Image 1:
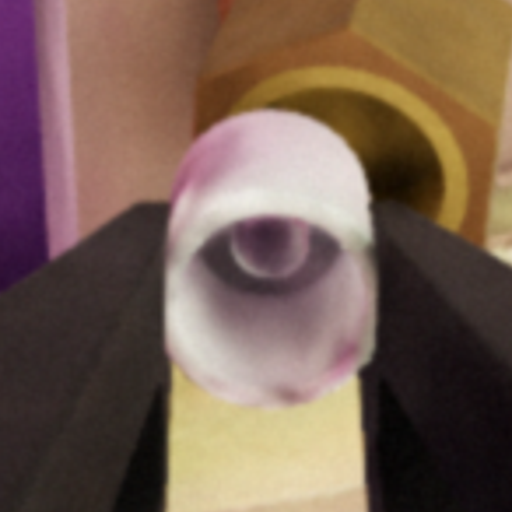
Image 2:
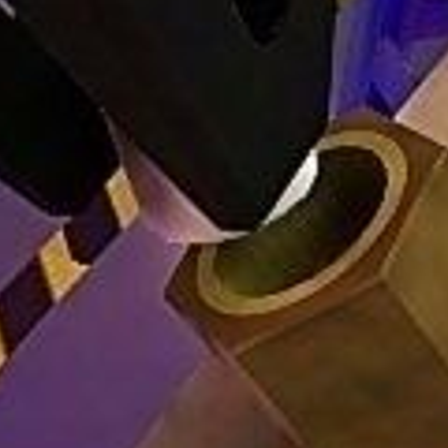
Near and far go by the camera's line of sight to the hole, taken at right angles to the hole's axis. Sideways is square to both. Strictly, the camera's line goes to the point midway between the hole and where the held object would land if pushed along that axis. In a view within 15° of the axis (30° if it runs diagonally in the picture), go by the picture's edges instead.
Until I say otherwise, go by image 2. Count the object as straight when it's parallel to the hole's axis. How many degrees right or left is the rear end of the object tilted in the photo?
17.4° right.

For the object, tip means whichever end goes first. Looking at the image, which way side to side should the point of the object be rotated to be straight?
Right

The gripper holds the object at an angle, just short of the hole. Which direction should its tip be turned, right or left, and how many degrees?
Right, 17.4 degrees

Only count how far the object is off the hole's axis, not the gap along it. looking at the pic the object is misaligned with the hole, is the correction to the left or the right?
to the right

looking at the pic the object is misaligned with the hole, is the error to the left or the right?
to the left

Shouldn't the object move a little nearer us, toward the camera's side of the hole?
Yes

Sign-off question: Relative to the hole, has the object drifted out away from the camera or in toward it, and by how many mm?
Out away from the camera, 3.8 mm

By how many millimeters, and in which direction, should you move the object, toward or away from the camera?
3.8 mm toward the camera
